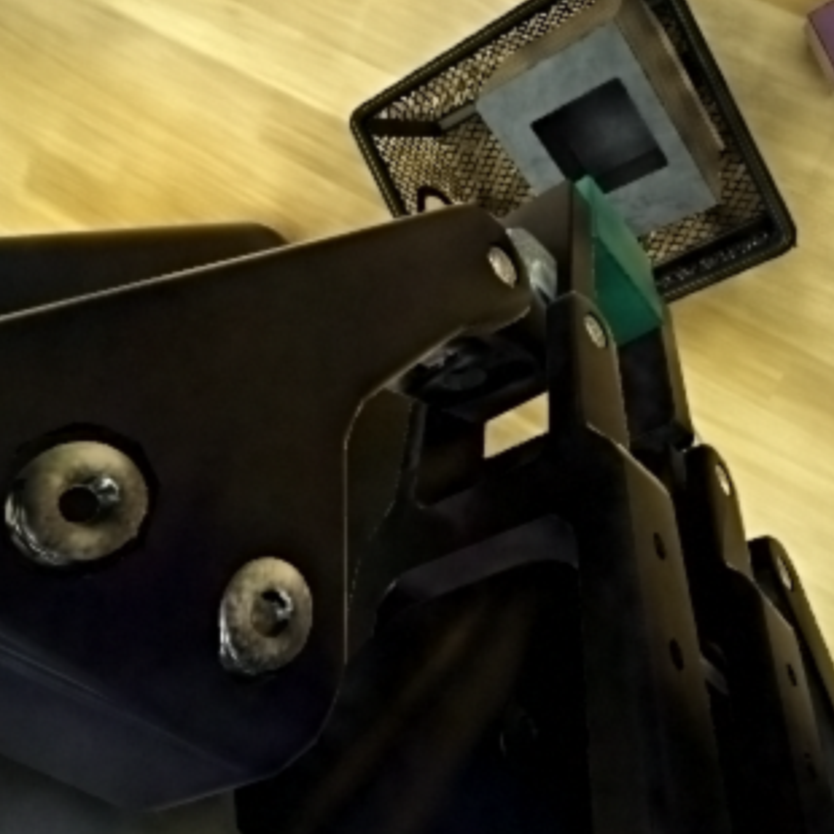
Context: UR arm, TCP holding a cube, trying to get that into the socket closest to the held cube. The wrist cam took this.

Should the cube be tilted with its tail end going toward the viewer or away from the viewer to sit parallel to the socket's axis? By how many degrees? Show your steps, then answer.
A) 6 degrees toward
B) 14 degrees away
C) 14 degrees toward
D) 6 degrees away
Leading end at [572, 244]
10 mm back along its center line: [574, 269]
If it were straight, that would be at [564, 270]
The difference has a component of 3.6 px toward the viewer
At about 3.75 px/mm, that's 3.6 / 3.75 = 1.0 mm
Its tail end leans asin(1.0 / 10) = 6° that way, so its leading end points away from the viewer
Final answer: D
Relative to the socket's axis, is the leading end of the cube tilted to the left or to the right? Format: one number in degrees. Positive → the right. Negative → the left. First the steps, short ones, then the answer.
Leading end at [572, 244]
10 mm back along its center line: [574, 269]
If it were straight, that would be at [564, 270]
The difference has a component of 8.9 px to the right
At about 4.75 px/mm, that's 8.9 / 4.75 = 1.9 mm
Its tail end leans asin(1.9 / 10) = 11° that way, so its leading end points to the left
Final answer: -11
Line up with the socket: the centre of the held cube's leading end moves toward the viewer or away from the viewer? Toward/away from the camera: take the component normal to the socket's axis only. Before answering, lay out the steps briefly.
Leading end at [572, 244], socket at [599, 144]
Gap along the axis ≈ 35.7 mm
Pushed straight in, it lands at [595, 170]
Its miss has a component of 25.6 px away from the viewer
Scale that way ≈ 3.38 px/mm
Offset = 25.6 / 3.38 = 7.6 mm
Final answer: Toward
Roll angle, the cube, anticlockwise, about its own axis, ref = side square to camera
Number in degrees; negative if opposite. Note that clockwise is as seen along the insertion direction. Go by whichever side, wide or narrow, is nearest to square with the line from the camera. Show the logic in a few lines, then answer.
Across its leading end, its midline runs from [526, 271] to [620, 216]
Square to the camera, that would run from [516, 247] to [628, 240]
So it's rolled about 30° anticlockwise
Final answer: 30
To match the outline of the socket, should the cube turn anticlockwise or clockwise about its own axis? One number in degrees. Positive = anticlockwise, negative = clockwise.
-1
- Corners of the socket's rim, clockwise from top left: [528, 124], [618, 75], [670, 164], [582, 204]
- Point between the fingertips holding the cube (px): [583, 270]
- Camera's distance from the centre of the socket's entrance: 17.4 cm
